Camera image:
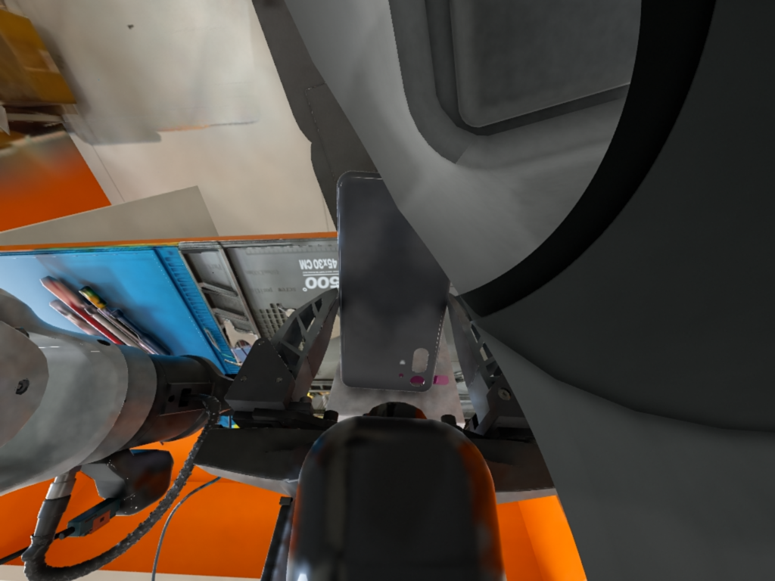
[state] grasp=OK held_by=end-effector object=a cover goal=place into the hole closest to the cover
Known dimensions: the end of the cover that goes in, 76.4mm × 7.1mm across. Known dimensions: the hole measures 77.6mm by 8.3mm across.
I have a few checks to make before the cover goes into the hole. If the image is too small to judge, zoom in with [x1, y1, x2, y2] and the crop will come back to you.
[190, 150, 540, 500]
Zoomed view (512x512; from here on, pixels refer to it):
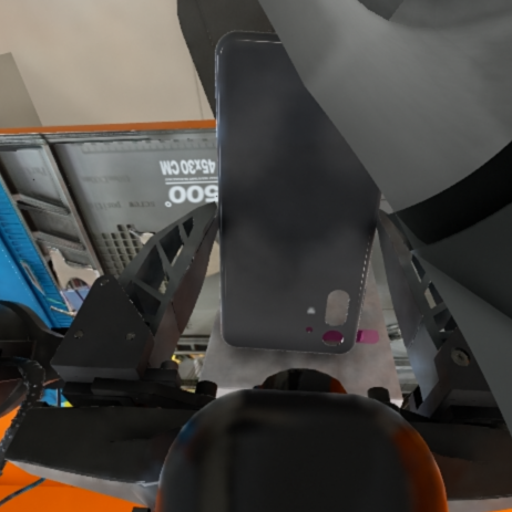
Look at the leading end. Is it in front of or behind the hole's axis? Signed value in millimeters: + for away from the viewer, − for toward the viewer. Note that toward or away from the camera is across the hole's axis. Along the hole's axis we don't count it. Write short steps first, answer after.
Leading end at (287, 348), hole at (300, 332)
Gap along the axis ≈ 2.4 mm
Pushed straight in, it lands at (287, 351)
Its miss has a component of 20.4 px toward the viewer
Scale that way ≈ 1.41 px/mm
Offset = 20.4 / 1.41 = 14.5 mm
Final answer: -14.5
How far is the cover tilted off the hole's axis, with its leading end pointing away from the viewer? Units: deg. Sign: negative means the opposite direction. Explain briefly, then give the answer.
If it were straight, the cover would be seen about 37° from end-on
It's seen about 44° from end-on
Its rear end leans 44 - 37 = 7° away from the viewer, so its leading end points toward the viewer
Final answer: -7
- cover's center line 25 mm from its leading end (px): (290, 314)
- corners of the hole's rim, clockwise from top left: (238, 322), (362, 330), (364, 341), (236, 333)
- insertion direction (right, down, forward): [-0.05, 0.85, 0.53]
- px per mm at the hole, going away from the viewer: 1.3
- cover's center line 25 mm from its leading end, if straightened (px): (289, 319)
